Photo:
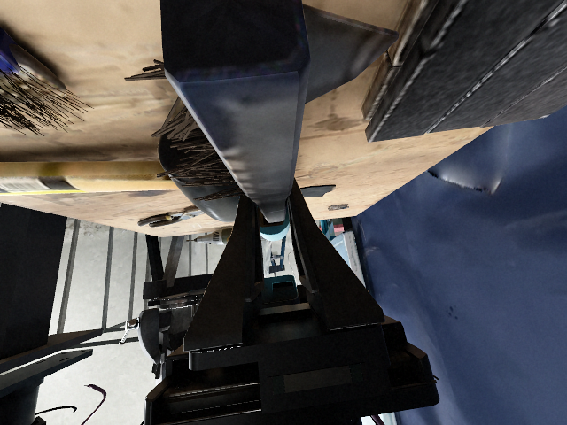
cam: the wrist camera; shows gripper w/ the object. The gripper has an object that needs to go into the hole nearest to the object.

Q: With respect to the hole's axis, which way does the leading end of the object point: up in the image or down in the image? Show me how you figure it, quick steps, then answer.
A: Leading end at [275, 214]
50 mm back along its center line: [273, 204]
If it were straight, that would be at [272, 199]
The difference has a component of 4.7 px down in the image
At about 1.15 px/mm, that's 4.7 / 1.15 = 4.1 mm
Its tail end leans asin(4.1 / 50) = 5° that way, so its leading end points up in the image
So: up
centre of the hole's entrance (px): [270, 214]
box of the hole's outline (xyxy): [259, 204, 282, 225]
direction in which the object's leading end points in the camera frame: [-0.01, 0.17, 0.99]
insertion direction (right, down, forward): [0.00, 0.25, 0.97]
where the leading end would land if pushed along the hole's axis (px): [275, 215]
